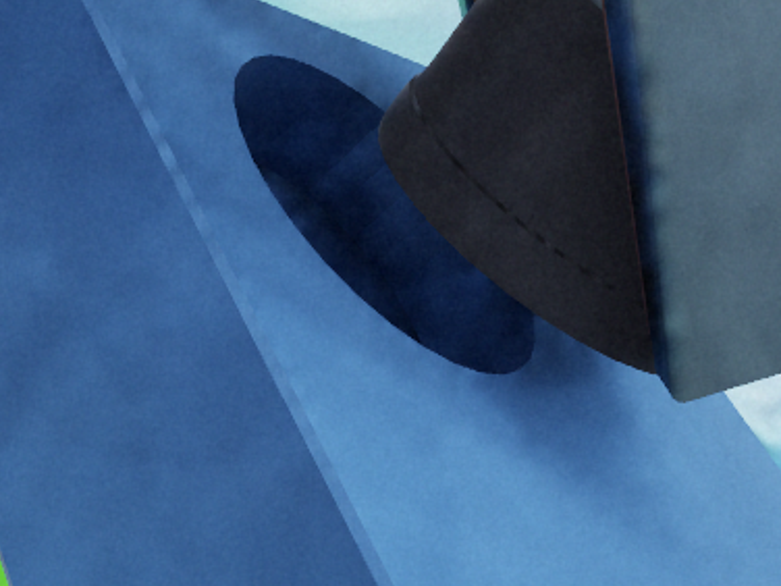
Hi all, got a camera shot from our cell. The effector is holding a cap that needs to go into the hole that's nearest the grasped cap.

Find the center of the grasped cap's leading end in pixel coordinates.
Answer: (541, 235)
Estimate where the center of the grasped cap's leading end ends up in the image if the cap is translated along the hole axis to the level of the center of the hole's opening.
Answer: (486, 280)
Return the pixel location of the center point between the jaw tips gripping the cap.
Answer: (691, 173)
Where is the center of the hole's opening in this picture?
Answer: (389, 205)
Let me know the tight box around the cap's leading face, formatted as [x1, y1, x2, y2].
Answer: [375, 111, 709, 381]
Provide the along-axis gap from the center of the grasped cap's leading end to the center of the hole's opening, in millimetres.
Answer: 6.3 mm
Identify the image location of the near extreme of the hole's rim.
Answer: (317, 253)
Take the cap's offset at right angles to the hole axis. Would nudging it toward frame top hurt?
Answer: No
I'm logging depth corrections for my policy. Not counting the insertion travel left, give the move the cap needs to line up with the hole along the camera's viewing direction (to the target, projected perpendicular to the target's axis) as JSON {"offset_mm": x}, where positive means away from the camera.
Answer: {"offset_mm": -5.3}
